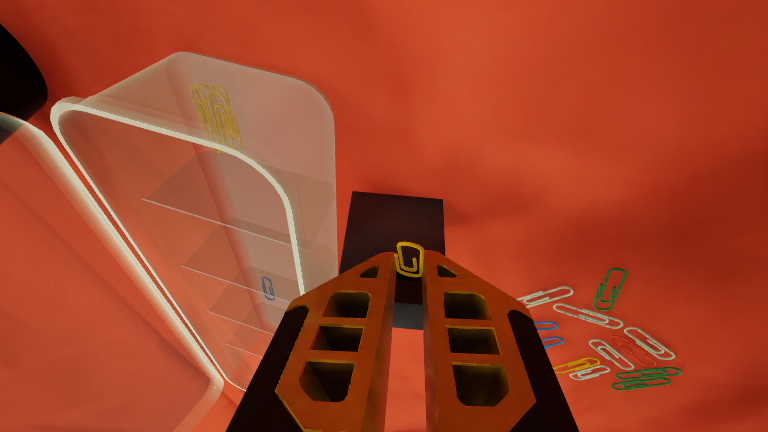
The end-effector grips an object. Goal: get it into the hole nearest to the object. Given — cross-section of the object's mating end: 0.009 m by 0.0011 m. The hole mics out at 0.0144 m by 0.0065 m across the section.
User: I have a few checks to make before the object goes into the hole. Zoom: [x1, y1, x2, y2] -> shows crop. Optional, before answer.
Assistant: [320, 180, 500, 360]
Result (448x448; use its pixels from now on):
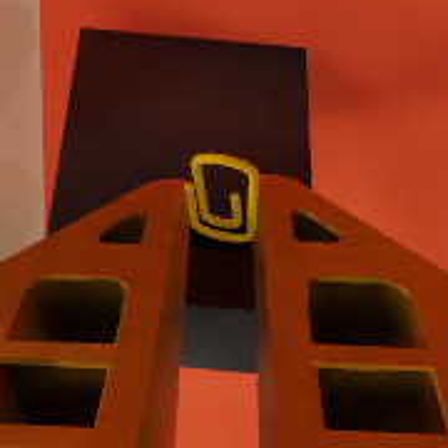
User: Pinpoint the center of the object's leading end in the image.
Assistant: [223, 237]
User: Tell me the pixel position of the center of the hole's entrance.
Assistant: [207, 230]
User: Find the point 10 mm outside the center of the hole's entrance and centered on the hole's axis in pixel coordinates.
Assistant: [214, 193]
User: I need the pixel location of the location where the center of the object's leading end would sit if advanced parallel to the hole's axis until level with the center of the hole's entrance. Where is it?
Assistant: [214, 278]
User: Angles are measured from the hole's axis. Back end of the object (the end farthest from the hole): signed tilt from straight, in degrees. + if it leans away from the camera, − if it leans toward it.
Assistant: -19°
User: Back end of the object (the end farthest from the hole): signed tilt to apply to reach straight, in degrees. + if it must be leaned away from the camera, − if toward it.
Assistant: 19°
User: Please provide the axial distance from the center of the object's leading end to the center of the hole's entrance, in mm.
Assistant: 11 mm
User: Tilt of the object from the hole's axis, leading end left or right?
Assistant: Right
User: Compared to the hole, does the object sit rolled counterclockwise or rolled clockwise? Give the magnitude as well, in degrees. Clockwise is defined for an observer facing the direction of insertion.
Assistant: Clockwise, 9°
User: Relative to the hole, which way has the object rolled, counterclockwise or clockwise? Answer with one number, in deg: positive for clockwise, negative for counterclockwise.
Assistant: +9
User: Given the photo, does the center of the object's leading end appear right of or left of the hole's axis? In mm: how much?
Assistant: Right, 2 mm
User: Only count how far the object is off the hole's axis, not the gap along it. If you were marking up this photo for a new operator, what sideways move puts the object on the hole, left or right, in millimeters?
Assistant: Left, 2 mm
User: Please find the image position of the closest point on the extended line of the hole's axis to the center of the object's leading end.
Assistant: [215, 188]
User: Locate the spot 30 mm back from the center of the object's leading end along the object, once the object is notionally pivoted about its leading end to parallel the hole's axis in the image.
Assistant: [252, 99]
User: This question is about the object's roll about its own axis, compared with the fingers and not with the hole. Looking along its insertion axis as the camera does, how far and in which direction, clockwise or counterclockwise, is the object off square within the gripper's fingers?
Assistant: It's 10° clockwise off square in the fingers.
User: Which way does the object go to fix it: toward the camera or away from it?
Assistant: Away from the camera, 8 mm.
